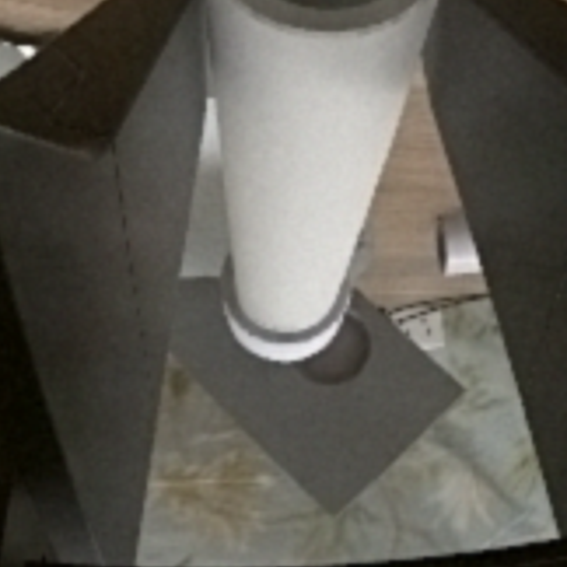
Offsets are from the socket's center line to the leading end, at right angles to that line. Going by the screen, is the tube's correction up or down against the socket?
The correction is down on the screen.
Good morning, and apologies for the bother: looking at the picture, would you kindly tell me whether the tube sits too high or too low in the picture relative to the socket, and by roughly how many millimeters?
Too high, by 3.8 mm
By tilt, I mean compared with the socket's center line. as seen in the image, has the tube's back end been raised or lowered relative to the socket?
it's been raised.
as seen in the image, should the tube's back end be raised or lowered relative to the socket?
it should be lowered.
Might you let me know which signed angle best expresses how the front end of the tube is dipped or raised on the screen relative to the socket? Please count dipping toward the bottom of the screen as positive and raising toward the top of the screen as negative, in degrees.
+5°
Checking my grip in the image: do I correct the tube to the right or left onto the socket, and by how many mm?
Right, 8.8 mm
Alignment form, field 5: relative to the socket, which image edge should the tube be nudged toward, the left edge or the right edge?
Right edge
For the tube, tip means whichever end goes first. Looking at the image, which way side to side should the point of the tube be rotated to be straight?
Right
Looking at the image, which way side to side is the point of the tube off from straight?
Left
